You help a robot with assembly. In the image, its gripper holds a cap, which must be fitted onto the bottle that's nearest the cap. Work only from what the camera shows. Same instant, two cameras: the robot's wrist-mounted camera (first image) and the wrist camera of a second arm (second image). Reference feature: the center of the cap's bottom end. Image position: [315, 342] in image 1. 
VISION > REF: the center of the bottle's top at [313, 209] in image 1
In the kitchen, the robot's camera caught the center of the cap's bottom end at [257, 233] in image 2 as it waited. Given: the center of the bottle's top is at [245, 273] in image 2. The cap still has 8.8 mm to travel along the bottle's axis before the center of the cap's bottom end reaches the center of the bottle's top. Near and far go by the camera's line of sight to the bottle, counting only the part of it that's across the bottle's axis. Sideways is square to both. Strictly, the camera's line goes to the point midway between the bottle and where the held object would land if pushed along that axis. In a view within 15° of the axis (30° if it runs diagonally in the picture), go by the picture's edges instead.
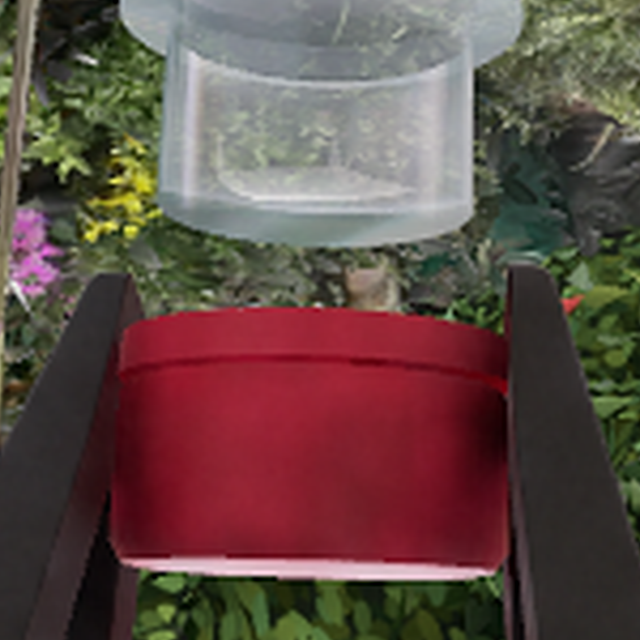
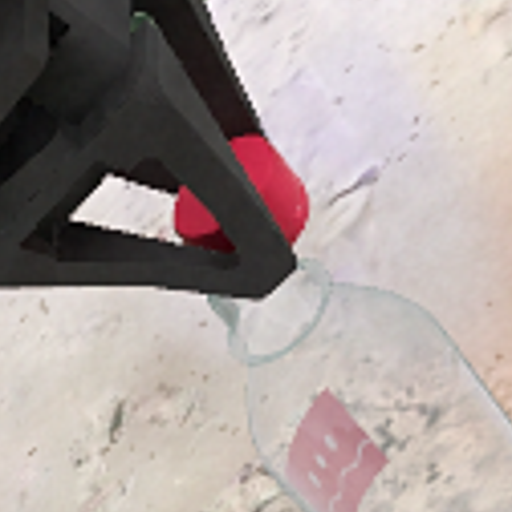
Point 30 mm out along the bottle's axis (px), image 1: [298, 610]
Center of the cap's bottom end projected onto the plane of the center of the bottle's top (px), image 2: [275, 256]

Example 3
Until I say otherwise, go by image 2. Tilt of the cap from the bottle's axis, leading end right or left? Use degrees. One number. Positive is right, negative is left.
-1
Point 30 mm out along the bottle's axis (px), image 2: [181, 195]

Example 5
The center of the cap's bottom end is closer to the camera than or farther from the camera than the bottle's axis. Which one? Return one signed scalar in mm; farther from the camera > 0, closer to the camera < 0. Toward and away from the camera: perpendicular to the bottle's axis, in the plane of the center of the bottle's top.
-4

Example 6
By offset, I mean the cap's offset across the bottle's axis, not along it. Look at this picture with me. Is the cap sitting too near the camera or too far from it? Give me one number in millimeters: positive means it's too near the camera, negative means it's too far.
+4 mm
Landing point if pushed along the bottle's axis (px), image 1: [319, 238]
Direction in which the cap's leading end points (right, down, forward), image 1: [0.03, -0.94, 0.33]
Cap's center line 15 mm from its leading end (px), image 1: [309, 532]
